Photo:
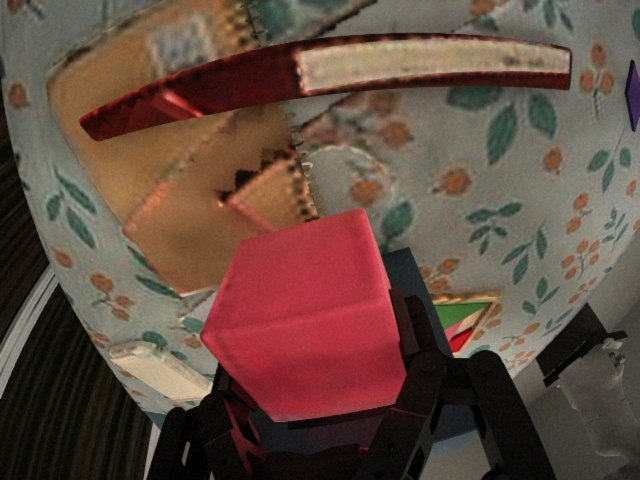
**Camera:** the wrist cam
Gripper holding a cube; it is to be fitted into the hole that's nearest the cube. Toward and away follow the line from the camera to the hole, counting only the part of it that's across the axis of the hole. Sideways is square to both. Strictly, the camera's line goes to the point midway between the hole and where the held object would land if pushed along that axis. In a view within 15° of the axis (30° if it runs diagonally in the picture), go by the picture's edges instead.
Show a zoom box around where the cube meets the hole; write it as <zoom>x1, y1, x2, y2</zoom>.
<zoom>150, 140, 490, 480</zoom>
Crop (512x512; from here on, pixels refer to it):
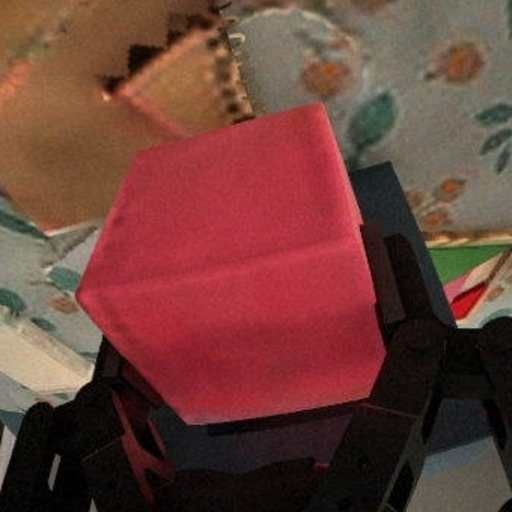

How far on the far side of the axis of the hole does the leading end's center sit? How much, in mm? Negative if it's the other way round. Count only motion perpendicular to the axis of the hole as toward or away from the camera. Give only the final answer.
-10.6

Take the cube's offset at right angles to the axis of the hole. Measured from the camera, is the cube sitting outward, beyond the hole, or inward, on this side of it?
Inward
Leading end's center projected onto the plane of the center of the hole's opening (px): (305, 361)

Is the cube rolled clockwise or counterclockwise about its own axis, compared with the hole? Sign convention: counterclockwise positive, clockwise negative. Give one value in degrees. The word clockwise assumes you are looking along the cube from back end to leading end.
-1.7

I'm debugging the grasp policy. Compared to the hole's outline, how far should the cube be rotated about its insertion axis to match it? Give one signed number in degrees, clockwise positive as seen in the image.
-1.7°

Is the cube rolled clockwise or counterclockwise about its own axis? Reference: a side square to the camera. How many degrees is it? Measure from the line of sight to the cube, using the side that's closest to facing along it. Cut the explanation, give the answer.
Clockwise, 16.5 degrees
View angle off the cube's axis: 40.4 degrees
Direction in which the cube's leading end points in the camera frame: [0.31, 0.83, 0.47]
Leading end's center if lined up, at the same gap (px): (268, 313)
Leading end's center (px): (288, 329)

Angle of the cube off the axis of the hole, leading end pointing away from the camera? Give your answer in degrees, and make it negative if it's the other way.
-9.4

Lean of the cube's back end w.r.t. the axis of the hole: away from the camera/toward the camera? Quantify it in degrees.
Away, 9.4 degrees
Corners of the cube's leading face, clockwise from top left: (205, 281), (368, 241), (406, 389), (188, 426)
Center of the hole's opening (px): (286, 346)
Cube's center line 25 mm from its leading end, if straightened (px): (270, 294)
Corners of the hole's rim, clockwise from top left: (205, 296), (354, 261), (390, 403), (207, 437)
